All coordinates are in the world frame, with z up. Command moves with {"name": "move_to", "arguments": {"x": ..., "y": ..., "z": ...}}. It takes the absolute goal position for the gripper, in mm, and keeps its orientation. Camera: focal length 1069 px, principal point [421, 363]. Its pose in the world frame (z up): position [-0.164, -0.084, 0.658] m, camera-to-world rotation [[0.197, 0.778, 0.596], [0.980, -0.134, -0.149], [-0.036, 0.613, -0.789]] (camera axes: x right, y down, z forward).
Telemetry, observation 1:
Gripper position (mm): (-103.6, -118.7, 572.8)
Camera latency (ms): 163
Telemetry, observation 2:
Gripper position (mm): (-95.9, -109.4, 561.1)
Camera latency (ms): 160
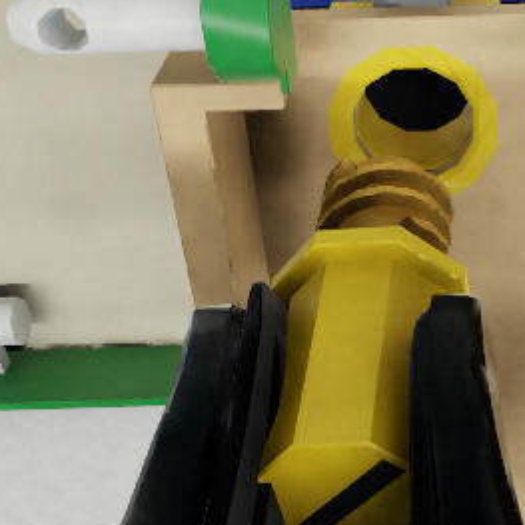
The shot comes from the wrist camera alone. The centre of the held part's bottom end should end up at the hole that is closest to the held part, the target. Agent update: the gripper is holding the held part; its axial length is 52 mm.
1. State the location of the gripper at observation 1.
(-103.6, -118.7, 572.8)
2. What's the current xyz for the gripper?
(-95.9, -109.4, 561.1)
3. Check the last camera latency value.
160 ms
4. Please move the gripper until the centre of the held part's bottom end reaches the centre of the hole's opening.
{"name": "move_to", "arguments": {"x": -93.1, "y": -107.7, "z": 534.6}}
